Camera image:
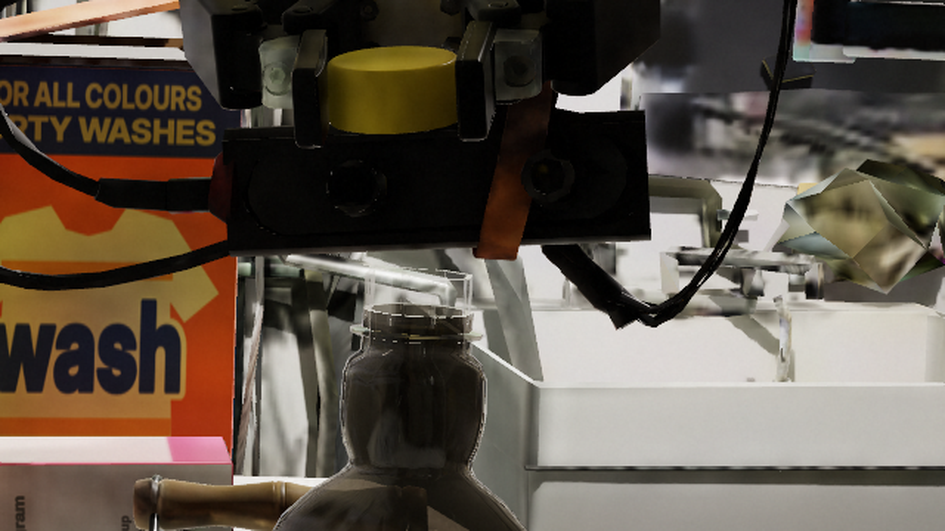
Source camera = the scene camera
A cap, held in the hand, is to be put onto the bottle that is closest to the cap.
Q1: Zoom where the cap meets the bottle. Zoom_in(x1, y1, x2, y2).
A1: zoom_in(240, 0, 590, 350)
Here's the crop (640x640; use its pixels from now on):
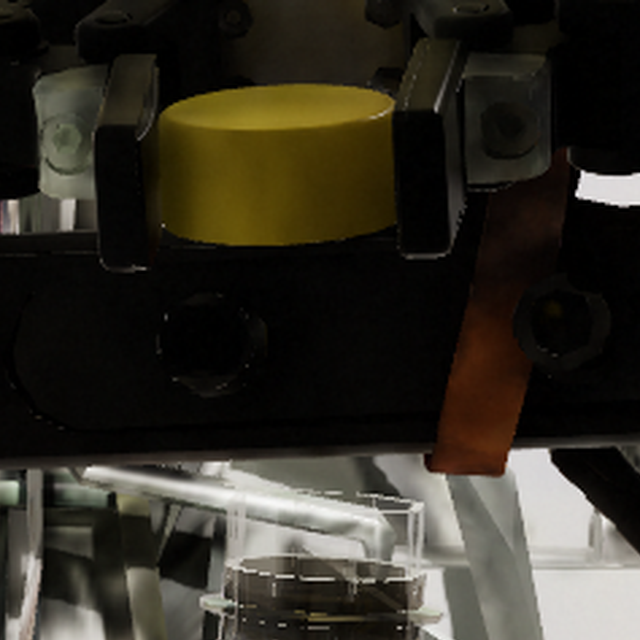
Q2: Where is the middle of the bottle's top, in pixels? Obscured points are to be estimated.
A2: [327, 500]
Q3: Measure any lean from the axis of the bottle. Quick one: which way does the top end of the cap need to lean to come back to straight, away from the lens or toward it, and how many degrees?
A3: Away from the lens, 9°
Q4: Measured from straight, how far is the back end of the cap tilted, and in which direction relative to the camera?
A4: 9°, toward the camera
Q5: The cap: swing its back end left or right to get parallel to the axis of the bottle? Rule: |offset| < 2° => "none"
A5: Right
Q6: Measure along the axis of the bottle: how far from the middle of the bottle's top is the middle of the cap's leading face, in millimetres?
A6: 39.9 mm
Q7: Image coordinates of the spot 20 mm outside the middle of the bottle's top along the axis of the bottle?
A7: [333, 360]
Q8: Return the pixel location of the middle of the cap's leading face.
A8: [284, 219]
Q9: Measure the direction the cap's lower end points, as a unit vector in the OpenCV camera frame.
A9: [0.05, 0.96, 0.26]
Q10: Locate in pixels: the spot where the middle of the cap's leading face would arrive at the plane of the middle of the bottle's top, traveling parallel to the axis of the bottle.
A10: [273, 500]
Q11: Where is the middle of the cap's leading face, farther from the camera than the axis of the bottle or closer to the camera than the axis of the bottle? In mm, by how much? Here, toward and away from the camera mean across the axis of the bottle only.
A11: Unclear from this view: probably between 14.0 mm closer and 1.0 mm farther. I'd look again from closer, or from another side.
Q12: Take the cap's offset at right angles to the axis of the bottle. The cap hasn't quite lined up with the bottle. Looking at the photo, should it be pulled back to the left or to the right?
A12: It should be pulled back to the right.
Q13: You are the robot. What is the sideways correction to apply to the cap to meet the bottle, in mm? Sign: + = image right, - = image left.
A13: +7.7 mm
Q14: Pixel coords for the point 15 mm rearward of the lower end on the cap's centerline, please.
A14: [279, 114]
